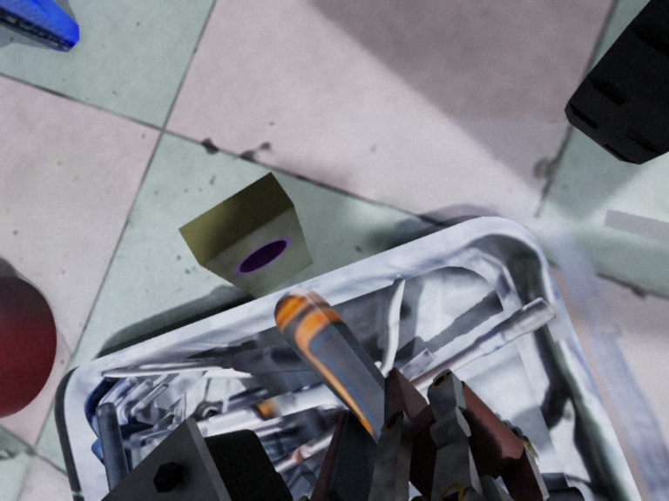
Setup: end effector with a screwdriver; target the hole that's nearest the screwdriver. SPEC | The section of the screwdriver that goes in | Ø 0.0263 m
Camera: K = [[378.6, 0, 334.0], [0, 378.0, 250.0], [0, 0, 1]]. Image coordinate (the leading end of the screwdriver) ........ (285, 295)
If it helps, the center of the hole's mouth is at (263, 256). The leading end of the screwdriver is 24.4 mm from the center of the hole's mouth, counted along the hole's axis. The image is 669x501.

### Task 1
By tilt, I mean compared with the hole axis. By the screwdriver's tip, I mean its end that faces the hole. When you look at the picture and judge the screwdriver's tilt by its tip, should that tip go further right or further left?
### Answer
The tip should go further right.
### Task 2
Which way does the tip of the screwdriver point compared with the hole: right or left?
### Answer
Left
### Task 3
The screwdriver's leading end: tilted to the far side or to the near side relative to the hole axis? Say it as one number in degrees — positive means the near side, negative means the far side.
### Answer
-4
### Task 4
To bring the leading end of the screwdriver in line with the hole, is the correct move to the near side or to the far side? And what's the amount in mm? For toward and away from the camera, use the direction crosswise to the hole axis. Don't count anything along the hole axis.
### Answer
1.5 mm to the far side
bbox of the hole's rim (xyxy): [239, 240, 286, 272]
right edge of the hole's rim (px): (286, 242)
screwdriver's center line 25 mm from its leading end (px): (316, 333)
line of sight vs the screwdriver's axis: 75 degrees
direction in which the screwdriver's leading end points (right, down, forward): [-0.65, -0.71, 0.27]
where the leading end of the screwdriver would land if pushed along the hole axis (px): (261, 257)
